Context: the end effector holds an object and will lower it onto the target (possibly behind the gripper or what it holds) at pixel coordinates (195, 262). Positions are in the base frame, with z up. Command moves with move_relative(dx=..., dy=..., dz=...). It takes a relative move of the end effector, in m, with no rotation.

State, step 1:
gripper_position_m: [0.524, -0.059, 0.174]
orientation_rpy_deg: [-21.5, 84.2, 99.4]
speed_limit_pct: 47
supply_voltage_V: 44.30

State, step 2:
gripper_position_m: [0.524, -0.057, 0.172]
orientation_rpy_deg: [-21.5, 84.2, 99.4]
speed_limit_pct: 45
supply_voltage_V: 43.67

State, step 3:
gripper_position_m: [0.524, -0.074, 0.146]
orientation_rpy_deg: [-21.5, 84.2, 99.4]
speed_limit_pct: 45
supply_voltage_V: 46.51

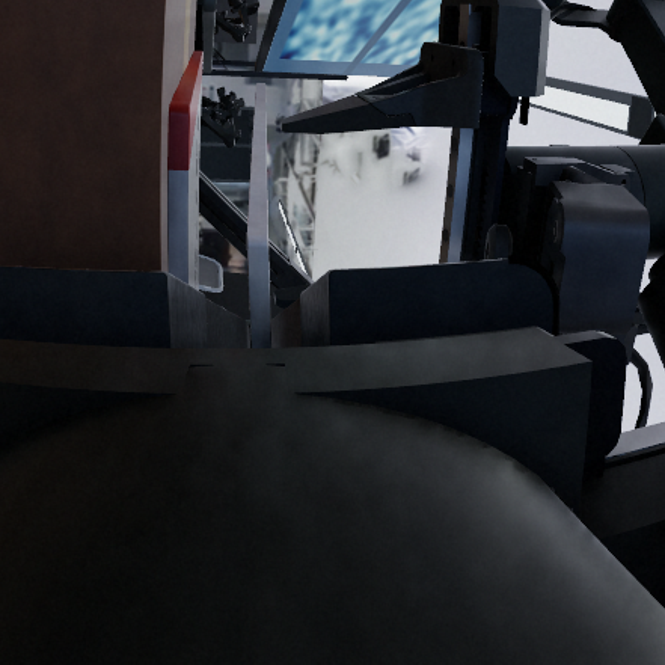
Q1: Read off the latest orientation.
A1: [-21.5, 84.2, 99.4]
